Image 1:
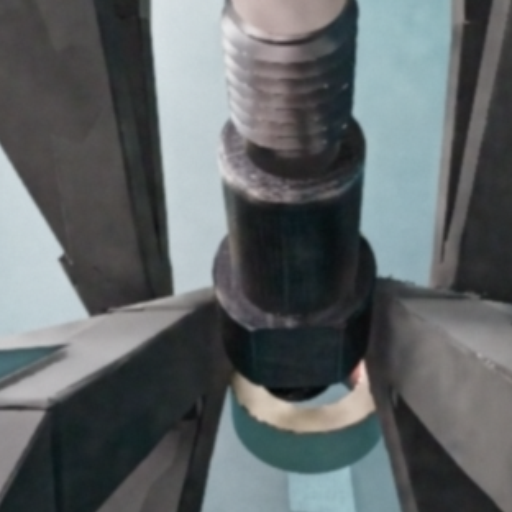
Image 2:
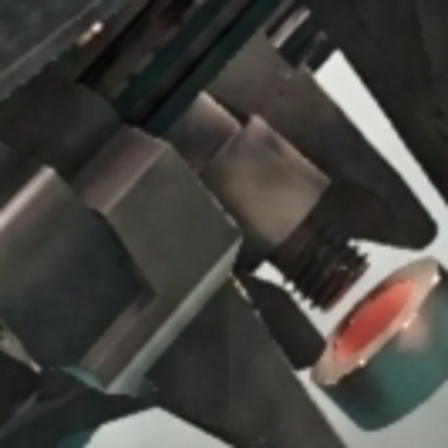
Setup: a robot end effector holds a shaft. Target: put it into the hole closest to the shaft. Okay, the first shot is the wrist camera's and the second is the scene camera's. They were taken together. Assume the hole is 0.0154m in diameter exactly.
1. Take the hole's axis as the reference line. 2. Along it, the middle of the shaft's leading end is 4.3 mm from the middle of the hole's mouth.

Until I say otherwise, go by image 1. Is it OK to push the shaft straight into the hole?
No. Tilt the shaft's top 13.6° away from the camera, pivoting on its bottom. Move the shaft 2.2 mm right and 4.2 mm away from the camera. Then slide it straight in.
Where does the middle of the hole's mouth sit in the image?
[310, 368]
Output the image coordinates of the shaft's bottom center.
[295, 369]
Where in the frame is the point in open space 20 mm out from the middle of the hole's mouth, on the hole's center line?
[311, 270]
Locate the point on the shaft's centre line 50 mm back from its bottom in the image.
[290, 131]
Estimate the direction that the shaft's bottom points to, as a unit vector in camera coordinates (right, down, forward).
[-0.02, 0.53, 0.85]
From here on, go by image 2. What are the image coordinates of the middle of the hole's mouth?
[373, 319]
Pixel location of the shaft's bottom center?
[350, 288]
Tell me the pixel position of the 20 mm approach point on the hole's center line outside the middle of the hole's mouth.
[276, 222]
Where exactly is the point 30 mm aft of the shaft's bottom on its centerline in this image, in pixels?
[192, 149]
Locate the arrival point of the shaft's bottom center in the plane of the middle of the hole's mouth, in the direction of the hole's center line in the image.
[370, 308]
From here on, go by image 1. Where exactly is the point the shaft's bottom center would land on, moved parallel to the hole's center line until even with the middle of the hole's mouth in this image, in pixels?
[295, 389]
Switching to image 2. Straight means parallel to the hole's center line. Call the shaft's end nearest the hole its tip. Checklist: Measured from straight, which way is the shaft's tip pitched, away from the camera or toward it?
The tip is pitched 13.0° toward the camera.
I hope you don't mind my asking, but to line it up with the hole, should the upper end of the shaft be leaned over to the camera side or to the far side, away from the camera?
Camera side
